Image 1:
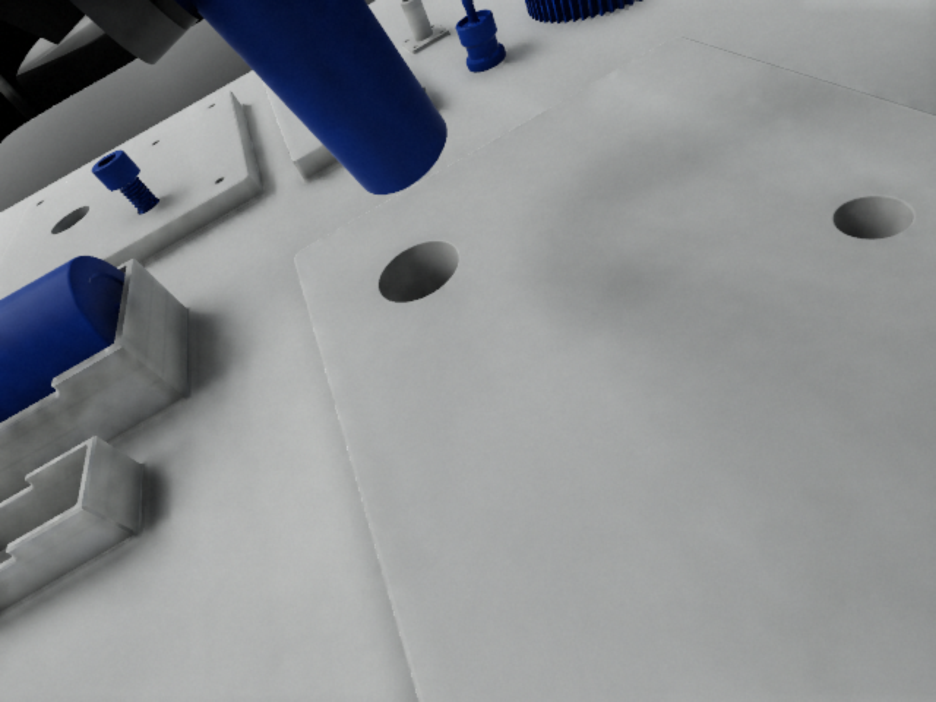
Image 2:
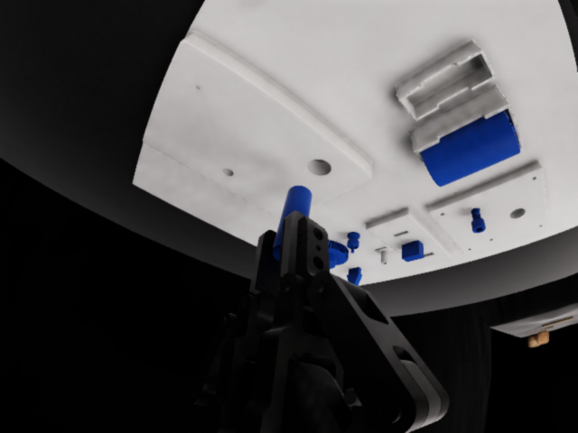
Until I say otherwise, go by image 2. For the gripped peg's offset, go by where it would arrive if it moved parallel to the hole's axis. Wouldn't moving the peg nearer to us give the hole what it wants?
Yes
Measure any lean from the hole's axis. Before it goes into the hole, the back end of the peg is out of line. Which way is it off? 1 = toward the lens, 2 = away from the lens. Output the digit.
1
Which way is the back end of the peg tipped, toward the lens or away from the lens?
Toward the lens
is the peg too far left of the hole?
yes
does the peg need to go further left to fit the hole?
no
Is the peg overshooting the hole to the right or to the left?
left
